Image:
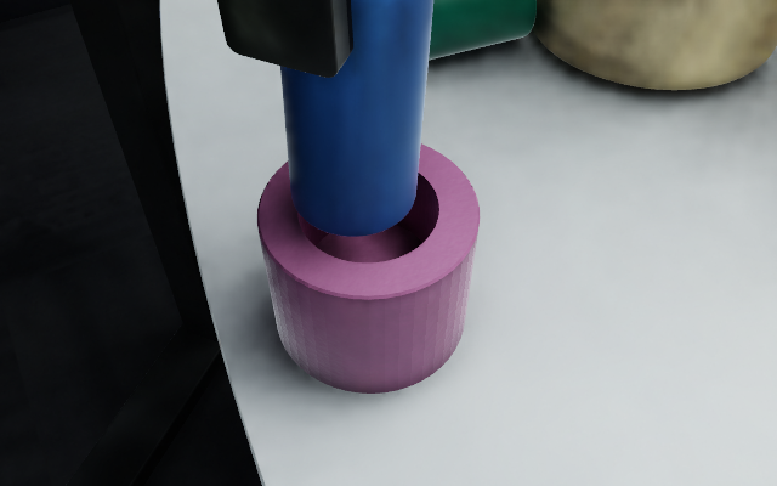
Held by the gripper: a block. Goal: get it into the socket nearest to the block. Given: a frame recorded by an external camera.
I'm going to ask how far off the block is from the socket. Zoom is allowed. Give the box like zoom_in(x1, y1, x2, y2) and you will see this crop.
zoom_in(120, 0, 580, 460)
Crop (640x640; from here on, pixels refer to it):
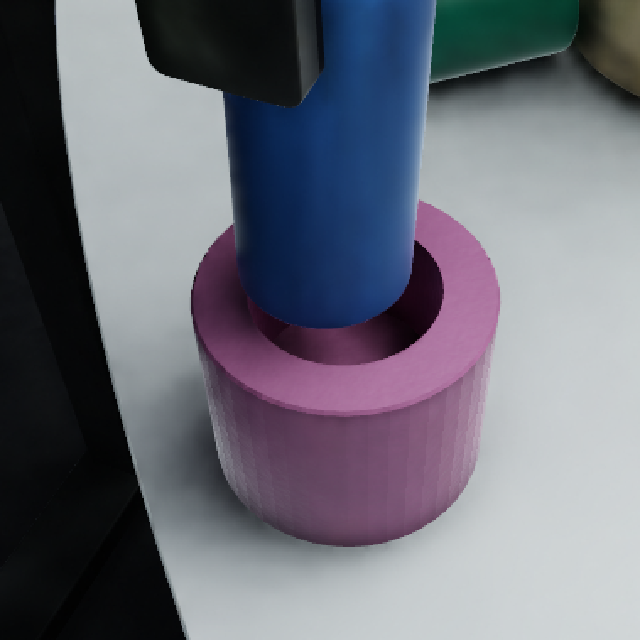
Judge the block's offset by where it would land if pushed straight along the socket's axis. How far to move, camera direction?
2.2 mm toward the camera.
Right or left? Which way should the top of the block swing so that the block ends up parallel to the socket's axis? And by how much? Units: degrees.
1° left
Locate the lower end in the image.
(325, 266)
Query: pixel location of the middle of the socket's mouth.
(345, 288)
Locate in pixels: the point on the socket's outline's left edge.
(246, 291)
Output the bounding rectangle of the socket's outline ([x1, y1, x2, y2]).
[247, 219, 443, 365]
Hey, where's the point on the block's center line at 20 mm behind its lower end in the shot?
(324, 175)
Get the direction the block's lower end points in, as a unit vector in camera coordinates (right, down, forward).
[-0.03, 0.65, 0.76]
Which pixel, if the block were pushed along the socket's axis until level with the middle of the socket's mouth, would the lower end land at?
(325, 279)
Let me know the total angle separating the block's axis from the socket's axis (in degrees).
1
